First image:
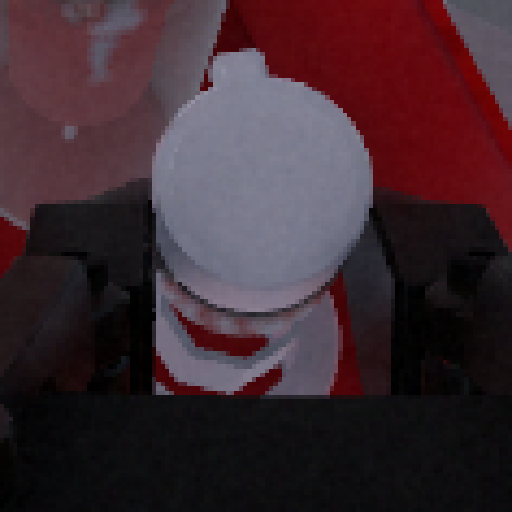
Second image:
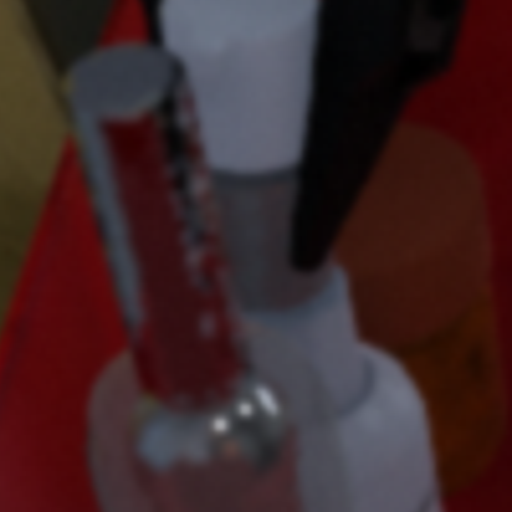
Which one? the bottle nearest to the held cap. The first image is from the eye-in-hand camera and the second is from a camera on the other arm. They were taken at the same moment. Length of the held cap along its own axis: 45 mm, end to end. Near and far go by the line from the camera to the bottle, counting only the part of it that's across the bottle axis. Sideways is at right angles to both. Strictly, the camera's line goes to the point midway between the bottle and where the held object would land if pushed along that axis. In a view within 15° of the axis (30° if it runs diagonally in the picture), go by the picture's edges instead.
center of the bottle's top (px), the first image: [233, 296]
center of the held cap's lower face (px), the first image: [244, 243]
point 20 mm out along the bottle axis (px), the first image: [254, 259]
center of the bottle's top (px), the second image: [288, 290]
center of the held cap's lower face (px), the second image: [258, 271]
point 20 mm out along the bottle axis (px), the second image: [265, 180]
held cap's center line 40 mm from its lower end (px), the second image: [242, 27]
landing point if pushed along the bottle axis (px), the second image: [266, 308]
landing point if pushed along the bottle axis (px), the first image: [237, 256]

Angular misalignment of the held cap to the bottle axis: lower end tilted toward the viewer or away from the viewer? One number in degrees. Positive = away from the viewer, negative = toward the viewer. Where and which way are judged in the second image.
-1

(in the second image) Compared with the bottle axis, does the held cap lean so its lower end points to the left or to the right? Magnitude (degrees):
left, 8°

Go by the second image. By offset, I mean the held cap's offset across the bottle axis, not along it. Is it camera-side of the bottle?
Yes.

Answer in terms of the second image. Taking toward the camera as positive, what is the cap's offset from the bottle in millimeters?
4 mm
